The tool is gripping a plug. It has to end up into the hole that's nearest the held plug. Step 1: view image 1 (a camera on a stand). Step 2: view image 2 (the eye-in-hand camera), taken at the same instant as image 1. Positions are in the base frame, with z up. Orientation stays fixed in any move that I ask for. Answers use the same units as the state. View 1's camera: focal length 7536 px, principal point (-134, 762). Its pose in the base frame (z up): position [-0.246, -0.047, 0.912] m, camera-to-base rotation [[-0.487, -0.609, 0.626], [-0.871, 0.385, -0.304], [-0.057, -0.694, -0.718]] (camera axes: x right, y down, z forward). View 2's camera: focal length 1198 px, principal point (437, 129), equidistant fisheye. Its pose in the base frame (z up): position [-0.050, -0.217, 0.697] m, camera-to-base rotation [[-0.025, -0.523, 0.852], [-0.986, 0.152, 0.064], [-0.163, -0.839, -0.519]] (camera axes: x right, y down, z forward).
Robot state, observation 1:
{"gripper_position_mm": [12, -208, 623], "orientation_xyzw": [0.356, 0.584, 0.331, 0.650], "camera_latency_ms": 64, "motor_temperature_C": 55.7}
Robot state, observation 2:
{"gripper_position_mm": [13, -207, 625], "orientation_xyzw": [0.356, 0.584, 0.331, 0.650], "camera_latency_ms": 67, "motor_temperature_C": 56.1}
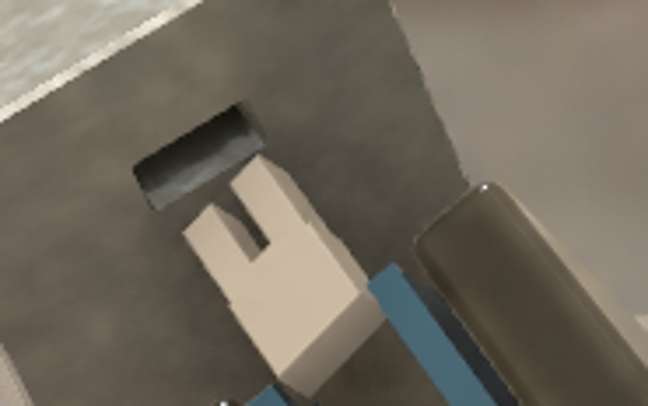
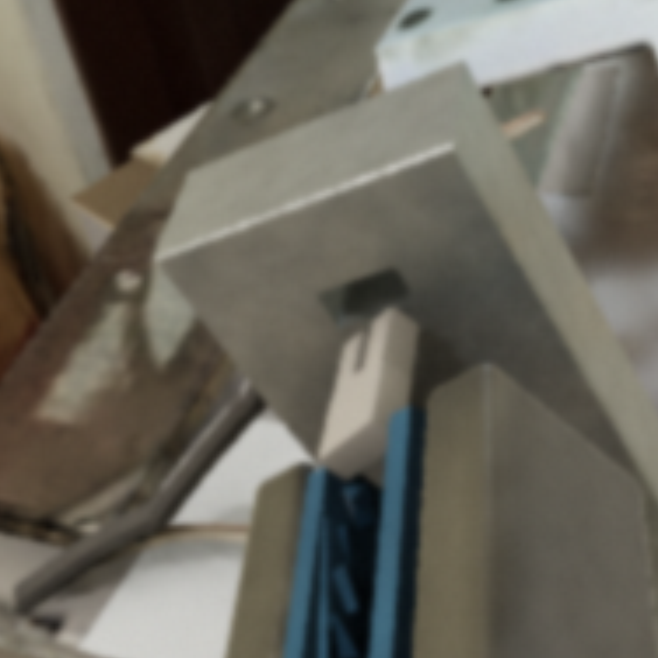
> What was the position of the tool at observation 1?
[12, -208, 623]

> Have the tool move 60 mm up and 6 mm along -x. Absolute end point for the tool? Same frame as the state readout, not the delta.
[7, -207, 685]
